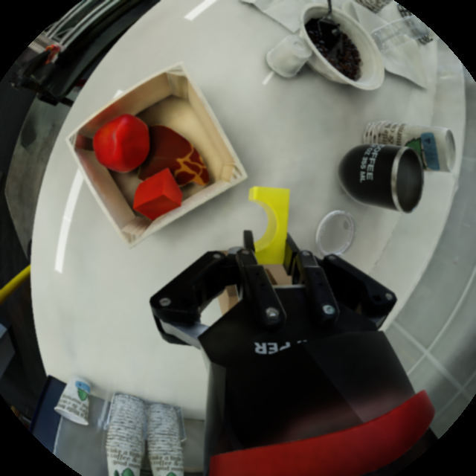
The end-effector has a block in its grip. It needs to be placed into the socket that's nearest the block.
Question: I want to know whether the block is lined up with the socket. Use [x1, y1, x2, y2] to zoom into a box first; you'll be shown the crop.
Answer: [170, 140, 360, 330]
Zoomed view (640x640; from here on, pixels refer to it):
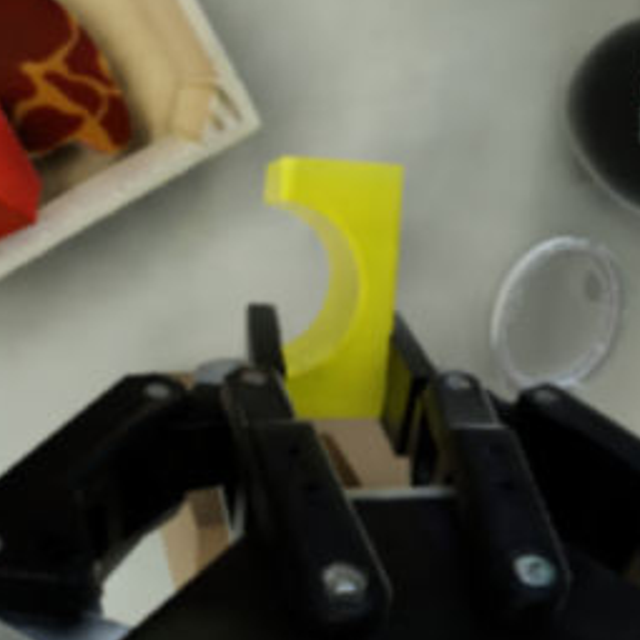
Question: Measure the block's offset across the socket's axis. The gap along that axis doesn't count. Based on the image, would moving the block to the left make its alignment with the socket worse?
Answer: No
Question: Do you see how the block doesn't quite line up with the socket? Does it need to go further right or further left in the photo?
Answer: It needs to go further left.
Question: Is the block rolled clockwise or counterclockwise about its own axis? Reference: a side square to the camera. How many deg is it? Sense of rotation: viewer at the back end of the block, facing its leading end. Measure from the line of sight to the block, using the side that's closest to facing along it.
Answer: counterclockwise, 12°
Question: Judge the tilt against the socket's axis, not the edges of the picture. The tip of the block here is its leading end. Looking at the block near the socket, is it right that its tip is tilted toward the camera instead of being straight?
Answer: Yes
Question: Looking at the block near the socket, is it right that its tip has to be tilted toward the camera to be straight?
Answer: No
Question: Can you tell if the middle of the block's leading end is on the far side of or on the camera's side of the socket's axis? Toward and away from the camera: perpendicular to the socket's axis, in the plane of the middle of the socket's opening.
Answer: camera's side
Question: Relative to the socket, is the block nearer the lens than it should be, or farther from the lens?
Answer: Nearer
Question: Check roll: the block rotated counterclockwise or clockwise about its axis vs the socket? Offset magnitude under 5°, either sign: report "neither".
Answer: clockwise
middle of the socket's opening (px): (300, 462)
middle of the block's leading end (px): (318, 401)
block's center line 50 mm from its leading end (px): (332, 210)
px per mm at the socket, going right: 3.3
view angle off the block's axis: 75°
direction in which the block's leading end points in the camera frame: [-0.05, 0.99, 0.15]
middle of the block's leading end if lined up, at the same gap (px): (309, 378)
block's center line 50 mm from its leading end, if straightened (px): (336, 212)
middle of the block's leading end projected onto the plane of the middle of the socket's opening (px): (308, 490)
